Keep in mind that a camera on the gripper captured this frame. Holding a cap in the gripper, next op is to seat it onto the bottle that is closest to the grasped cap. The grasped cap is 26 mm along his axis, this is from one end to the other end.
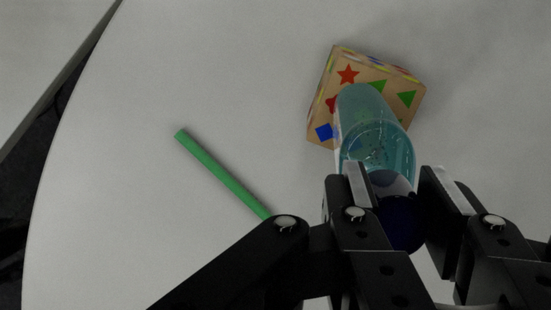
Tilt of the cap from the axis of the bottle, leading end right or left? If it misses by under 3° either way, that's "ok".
ok
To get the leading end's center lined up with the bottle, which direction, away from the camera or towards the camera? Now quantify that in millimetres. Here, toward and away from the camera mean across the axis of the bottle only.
0 mm
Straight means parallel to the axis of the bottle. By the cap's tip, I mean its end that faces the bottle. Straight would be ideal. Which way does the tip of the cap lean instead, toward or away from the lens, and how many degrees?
Away from the lens, 2°
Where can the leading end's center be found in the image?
(382, 196)
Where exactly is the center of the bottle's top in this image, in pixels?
(379, 186)
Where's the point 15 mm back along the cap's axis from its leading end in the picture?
(388, 213)
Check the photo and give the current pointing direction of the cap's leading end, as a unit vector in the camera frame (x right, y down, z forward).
[0.08, -0.31, 0.95]
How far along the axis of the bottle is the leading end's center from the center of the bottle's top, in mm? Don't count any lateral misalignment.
9 mm
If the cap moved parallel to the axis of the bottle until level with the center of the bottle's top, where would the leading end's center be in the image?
(379, 186)
